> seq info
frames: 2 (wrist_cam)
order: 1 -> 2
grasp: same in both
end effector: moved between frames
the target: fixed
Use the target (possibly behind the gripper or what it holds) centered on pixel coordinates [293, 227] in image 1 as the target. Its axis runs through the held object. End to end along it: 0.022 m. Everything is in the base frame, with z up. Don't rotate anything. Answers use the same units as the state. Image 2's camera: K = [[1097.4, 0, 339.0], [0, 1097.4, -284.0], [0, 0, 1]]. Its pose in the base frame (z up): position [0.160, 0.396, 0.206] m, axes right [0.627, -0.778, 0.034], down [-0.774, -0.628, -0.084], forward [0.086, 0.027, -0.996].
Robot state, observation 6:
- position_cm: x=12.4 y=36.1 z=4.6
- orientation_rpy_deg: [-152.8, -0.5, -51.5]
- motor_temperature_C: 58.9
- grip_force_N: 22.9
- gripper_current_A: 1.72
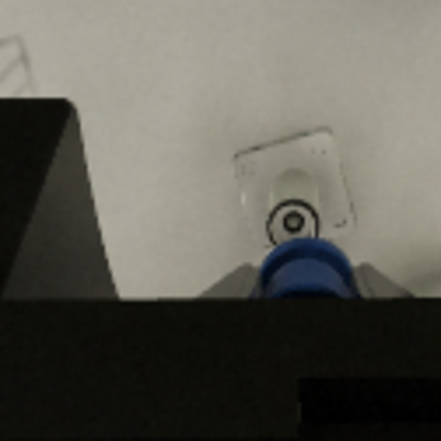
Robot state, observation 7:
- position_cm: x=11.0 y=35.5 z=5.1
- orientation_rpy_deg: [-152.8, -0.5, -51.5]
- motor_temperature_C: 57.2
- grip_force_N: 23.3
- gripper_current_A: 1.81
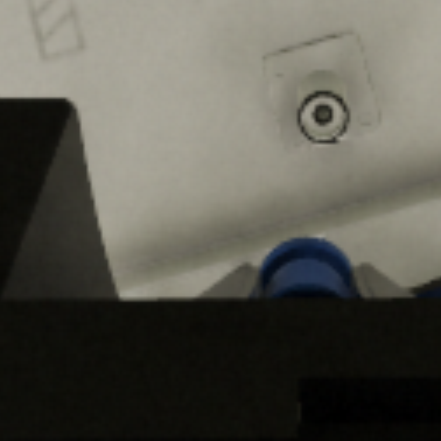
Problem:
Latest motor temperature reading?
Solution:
57.2 C
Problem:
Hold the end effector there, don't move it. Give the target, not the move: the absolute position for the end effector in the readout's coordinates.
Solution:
x=11.0 y=35.5 z=5.1
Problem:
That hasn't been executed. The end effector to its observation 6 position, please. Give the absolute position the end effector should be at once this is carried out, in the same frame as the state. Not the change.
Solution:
x=12.4 y=36.1 z=4.6
